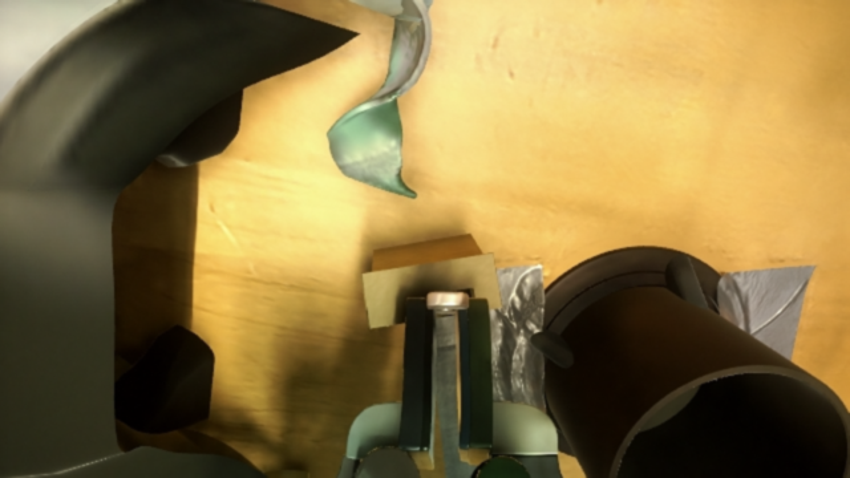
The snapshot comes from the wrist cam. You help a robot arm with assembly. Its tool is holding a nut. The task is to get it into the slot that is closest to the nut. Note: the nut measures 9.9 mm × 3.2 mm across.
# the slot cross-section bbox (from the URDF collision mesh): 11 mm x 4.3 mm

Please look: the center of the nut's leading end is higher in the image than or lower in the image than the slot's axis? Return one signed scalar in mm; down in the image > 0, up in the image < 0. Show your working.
Leading end at [445, 308], slot at [455, 298]
Gap along the axis ≈ 3.5 mm
Pushed straight in, it lands at [445, 307]
Its miss has a component of 9.2 px down in the image
Scale that way ≈ 3.52 px/mm
Offset = 9.2 / 3.52 = 2.6 mm
Answer: 2.6
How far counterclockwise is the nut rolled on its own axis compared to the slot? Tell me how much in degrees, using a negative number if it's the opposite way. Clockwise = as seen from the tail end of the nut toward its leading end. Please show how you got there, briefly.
Across its leading end, its midline runs from [431, 308] to [459, 308]
Matched to the slot, that would run from [432, 310] to [459, 306]
So it's rolled about 10° clockwise
Answer: -10
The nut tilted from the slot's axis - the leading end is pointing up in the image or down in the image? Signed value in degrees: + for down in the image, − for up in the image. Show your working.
Leading end at [445, 308]
20 mm back along its center line: [447, 300]
If it were straight, that would be at [448, 315]
The difference has a component of 15.3 px up in the image
At about 4.27 px/mm, that's 15.3 / 4.27 = 3.6 mm
Its tail end leans asin(3.6 / 20) = 10° that way, so its leading end points down in the image
Answer: 10
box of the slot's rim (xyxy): [435, 287, 476, 308]
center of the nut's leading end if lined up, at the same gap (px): [456, 298]
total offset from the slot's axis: 4.0 mm
